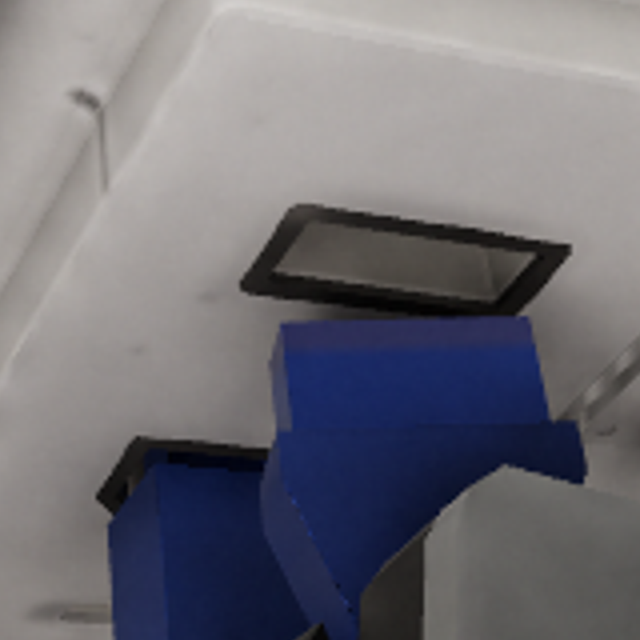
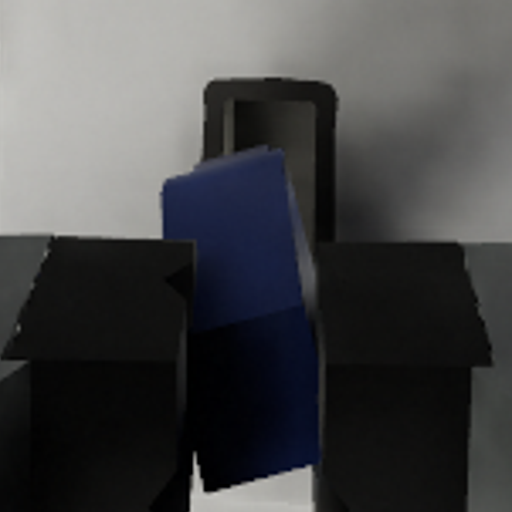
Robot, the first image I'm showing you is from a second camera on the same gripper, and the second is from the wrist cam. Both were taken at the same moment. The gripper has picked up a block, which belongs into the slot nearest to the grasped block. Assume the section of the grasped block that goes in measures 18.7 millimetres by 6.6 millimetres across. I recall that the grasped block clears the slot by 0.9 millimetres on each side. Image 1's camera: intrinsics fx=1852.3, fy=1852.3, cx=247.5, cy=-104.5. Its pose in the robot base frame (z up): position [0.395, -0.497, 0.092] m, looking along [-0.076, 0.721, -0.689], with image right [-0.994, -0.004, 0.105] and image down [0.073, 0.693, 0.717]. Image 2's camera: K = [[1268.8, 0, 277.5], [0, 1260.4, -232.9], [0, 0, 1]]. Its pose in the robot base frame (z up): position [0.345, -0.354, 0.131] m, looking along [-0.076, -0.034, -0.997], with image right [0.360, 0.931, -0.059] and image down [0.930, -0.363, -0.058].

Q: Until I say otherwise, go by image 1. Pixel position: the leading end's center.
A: (398, 340)
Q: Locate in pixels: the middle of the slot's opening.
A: (407, 268)
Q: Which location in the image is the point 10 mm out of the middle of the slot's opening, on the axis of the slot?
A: (429, 384)
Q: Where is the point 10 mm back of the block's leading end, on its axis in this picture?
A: (418, 469)
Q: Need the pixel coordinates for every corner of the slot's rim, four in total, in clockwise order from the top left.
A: (310, 219), (548, 255), (496, 313), (265, 281)
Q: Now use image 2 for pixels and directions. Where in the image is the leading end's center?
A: (259, 261)
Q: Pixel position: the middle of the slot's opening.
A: (267, 213)
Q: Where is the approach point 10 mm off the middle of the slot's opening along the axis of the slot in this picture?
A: (259, 249)
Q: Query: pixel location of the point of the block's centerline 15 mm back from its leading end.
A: (257, 327)
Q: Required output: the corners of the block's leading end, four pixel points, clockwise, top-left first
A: (194, 163), (269, 143), (325, 360), (249, 380)
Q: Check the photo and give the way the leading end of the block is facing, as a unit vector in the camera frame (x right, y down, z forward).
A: [0.00, 0.07, 1.00]
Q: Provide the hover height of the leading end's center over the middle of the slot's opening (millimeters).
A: 7
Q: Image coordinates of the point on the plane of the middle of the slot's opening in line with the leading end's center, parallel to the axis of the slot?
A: (264, 237)
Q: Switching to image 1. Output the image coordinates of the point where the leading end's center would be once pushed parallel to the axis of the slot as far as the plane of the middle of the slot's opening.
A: (384, 263)
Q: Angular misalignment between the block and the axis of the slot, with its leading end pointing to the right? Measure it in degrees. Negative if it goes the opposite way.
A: 1.5
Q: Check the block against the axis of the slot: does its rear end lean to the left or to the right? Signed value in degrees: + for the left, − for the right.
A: 1.5
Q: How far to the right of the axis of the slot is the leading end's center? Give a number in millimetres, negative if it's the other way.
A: -2
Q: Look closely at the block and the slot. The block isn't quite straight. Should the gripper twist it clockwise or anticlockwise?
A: clockwise
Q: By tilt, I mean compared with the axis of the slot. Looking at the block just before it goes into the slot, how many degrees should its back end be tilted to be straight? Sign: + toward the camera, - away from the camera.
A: +3.3°
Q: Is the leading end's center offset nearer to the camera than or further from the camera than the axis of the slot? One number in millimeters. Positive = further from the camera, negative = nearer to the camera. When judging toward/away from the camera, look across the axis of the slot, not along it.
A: -1
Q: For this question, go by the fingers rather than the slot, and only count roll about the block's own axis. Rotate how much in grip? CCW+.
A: -15.7°
